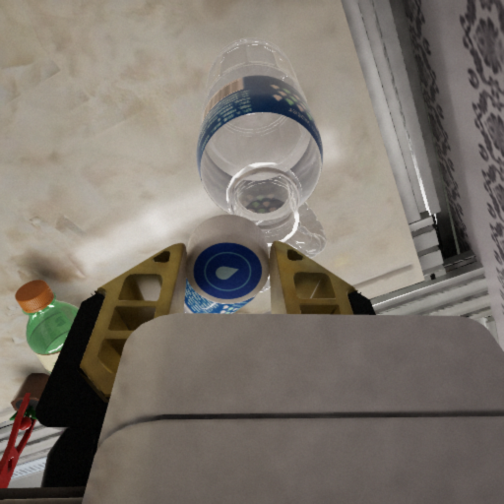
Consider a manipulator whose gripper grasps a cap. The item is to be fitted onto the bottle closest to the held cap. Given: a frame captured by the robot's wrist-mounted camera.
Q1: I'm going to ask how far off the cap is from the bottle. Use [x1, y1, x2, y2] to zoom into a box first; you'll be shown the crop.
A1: [140, 100, 390, 350]
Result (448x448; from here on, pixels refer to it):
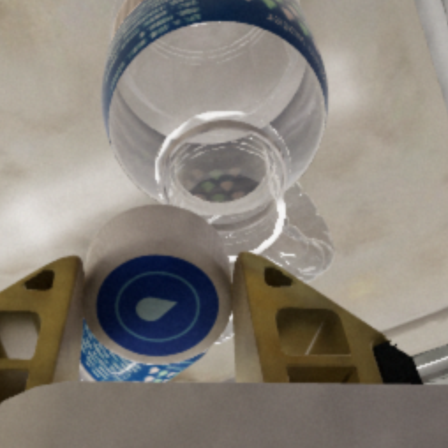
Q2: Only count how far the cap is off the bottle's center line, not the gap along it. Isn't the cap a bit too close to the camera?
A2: No
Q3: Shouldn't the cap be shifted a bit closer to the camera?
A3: Yes
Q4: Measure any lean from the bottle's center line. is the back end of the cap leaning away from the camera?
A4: no
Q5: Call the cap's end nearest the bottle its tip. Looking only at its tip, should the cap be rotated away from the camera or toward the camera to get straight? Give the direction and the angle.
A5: Toward the camera, 9°
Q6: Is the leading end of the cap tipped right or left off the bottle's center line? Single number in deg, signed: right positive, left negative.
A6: -1
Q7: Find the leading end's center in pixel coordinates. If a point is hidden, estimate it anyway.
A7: (158, 268)
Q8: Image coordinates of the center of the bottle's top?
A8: (227, 217)
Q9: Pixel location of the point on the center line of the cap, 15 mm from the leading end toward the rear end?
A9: (157, 307)
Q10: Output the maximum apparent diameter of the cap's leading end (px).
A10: 143 px
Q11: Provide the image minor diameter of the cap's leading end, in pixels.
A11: 123 px
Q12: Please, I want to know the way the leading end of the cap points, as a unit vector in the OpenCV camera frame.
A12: [-0.05, -0.52, 0.86]
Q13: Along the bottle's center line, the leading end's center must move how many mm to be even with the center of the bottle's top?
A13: 11.7 mm
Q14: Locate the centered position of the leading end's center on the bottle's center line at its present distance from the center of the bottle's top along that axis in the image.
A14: (231, 250)
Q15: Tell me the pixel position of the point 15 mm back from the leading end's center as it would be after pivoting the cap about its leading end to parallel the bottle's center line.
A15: (157, 316)
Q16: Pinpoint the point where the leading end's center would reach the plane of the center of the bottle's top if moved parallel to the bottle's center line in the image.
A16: (158, 235)
